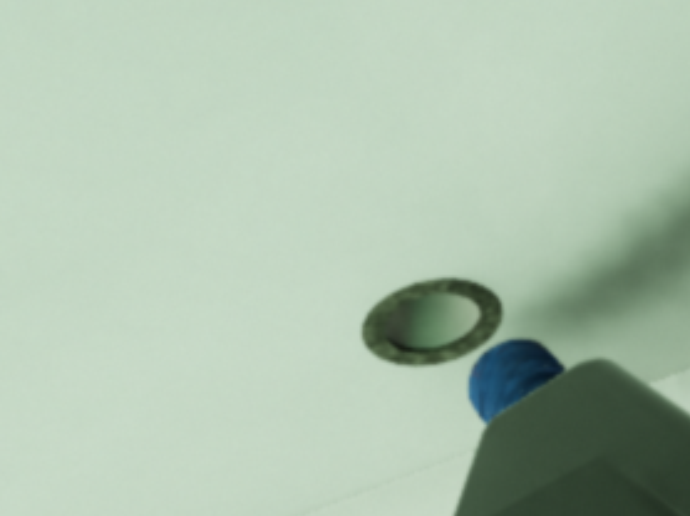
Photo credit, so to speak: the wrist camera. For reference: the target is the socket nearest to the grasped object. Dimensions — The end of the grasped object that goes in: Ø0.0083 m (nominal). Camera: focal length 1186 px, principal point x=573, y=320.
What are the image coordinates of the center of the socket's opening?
x=433, y=324
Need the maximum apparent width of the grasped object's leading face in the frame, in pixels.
94 px
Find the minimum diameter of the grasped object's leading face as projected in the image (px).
83 px
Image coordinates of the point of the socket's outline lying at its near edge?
x=425, y=295
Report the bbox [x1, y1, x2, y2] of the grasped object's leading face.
[466, 335, 555, 423]
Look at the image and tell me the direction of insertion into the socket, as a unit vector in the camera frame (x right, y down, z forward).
[-0.24, -0.79, 0.57]
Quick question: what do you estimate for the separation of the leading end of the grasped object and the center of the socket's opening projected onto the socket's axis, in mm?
8 mm
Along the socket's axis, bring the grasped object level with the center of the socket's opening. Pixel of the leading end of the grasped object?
x=493, y=311
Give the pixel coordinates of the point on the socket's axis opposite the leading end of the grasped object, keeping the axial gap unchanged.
x=449, y=394
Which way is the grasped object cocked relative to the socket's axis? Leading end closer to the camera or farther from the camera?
farther
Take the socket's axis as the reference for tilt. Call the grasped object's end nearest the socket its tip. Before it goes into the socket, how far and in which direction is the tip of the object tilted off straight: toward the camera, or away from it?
32° away from the camera
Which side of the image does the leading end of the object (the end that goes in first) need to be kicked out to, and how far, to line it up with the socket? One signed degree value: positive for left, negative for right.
-10°
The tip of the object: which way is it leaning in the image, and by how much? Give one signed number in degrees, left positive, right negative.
10°
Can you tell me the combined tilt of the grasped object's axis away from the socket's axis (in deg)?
34 degrees
